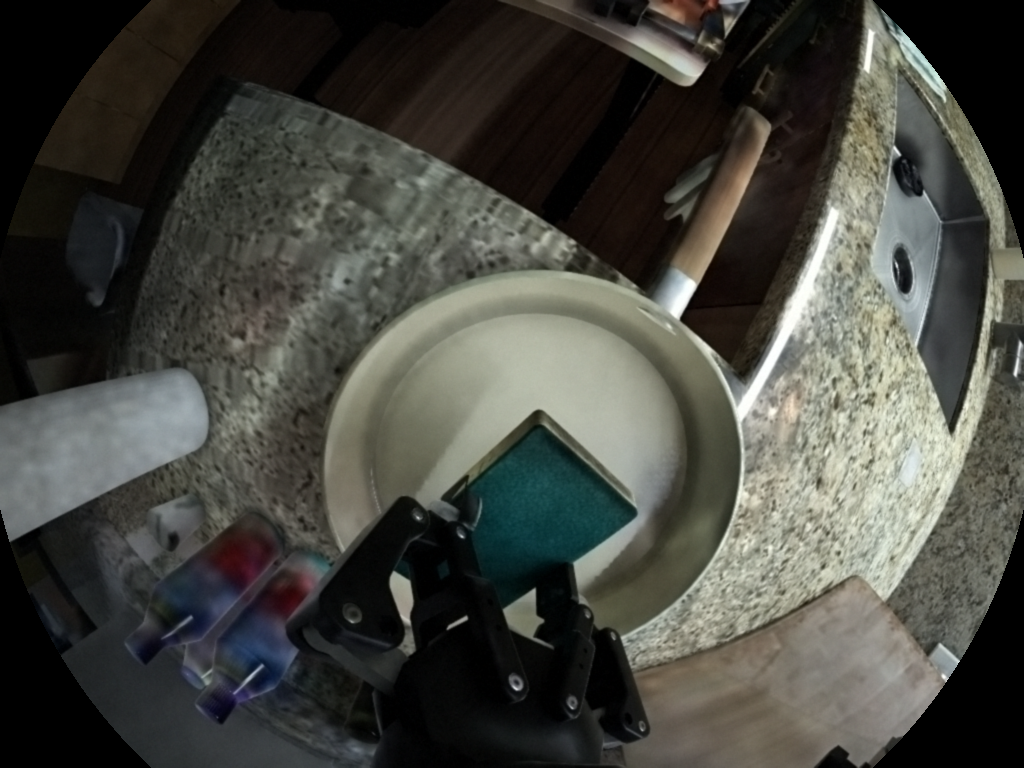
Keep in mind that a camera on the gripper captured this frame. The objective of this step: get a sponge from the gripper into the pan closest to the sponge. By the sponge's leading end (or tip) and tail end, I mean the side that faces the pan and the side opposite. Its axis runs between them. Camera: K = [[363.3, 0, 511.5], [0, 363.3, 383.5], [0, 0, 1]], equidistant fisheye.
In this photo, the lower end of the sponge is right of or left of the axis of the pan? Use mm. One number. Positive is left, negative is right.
+15
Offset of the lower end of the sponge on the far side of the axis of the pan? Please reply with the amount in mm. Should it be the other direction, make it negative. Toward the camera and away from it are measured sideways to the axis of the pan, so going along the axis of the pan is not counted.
-14
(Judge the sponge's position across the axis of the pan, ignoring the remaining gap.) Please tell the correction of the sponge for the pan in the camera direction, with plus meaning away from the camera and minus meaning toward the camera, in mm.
+14 mm
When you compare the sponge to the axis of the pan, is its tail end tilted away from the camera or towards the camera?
Away
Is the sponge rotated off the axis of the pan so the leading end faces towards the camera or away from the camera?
Towards
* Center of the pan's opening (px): (536, 515)
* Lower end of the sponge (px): (510, 521)
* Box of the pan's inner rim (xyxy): [325, 276, 740, 656]
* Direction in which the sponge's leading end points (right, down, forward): [0.01, -0.33, 0.95]
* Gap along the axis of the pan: 31 mm
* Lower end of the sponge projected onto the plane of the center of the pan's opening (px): (511, 495)
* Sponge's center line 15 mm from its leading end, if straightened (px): (510, 536)
